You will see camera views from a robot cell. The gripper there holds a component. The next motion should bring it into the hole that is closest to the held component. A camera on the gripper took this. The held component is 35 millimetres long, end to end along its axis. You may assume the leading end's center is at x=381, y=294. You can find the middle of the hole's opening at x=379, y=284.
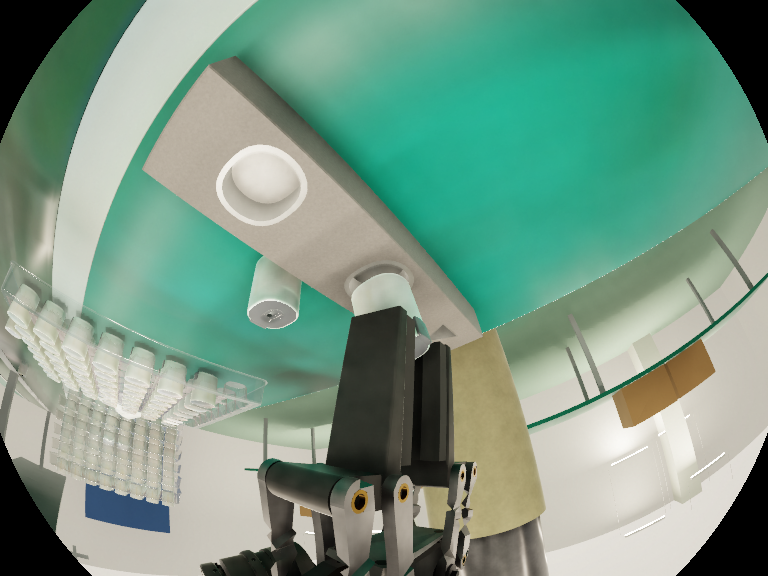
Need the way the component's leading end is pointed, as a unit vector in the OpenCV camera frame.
[-0.22, -0.72, 0.66]
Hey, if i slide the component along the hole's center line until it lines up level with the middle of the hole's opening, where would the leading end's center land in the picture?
x=379, y=282
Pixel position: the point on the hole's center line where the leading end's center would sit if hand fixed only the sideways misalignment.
x=380, y=295
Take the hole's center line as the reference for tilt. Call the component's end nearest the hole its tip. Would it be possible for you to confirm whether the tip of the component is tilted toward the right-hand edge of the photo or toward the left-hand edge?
It is tilted toward the left-hand edge.
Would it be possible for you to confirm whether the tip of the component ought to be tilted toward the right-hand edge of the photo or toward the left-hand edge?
It ought to be tilted toward the right-hand edge.
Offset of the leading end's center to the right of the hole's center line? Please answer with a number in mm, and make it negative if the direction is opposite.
0.1
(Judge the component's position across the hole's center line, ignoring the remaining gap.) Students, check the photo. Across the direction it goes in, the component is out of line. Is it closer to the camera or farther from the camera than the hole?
Closer
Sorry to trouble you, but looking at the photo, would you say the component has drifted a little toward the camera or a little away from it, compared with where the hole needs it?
toward
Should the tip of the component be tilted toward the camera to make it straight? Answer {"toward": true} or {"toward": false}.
{"toward": true}
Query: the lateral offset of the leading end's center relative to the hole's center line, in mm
1.4
